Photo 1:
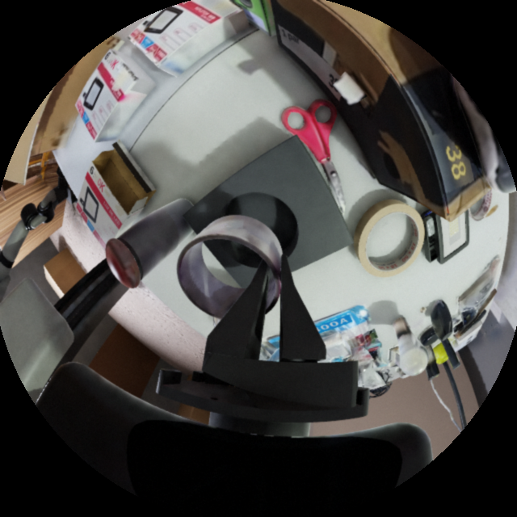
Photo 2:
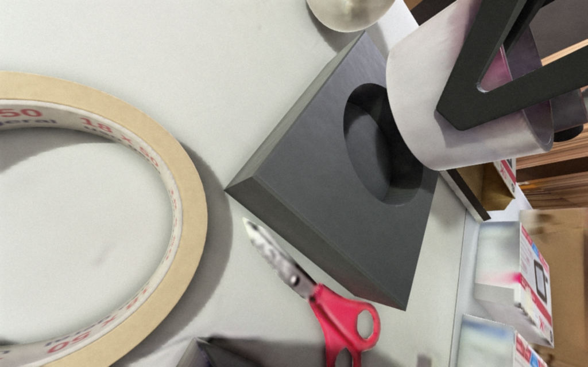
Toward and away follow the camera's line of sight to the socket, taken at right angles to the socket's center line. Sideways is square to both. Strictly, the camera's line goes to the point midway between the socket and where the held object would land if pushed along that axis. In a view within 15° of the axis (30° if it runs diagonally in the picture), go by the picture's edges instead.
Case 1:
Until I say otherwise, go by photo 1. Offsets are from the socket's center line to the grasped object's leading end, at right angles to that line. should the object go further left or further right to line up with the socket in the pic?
further right
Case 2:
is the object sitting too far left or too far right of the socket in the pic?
too far left
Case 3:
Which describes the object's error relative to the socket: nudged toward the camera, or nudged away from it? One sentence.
It's nudged away from the camera.
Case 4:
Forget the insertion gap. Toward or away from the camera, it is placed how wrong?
Too far away from the camera
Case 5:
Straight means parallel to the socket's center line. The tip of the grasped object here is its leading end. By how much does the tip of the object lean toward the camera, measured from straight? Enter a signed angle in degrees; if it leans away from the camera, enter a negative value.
-2°
